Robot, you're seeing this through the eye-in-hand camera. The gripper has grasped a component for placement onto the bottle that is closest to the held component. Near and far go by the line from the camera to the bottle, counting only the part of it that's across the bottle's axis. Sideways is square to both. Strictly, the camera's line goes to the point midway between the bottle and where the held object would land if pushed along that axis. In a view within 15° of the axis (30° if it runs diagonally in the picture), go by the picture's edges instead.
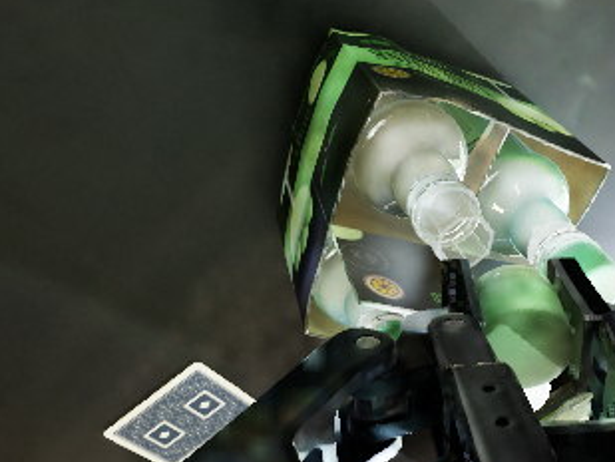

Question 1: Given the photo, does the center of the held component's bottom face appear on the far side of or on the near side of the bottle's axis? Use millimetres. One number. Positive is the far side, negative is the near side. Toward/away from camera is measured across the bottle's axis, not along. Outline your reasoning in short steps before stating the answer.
Leading end at [509, 304], bottle at [465, 243]
Gap along the axis ≈ 37.8 mm
Pushed straight on, it lands at [463, 237]
Its miss has a component of 6.1 px to the near side
Scale that way ≈ 2.44 px/mm
Offset = 6.1 / 2.44 = 2.5 mm
Answer: -2.5
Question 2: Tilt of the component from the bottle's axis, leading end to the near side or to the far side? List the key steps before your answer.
If it were straight, the component would be seen about 44° from end-on
It's seen about 32° from end-on
Its back end leans 44 - 32 = 12° to the near side, so its leading end points to the far side
Answer: Far side
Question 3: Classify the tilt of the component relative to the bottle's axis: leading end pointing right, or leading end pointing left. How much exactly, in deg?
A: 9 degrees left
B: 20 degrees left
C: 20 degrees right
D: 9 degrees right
D
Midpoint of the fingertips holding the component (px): [506, 291]
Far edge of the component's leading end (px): [529, 336]
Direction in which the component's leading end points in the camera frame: [-0.01, -0.52, 0.86]
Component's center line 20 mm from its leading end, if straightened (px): [541, 350]
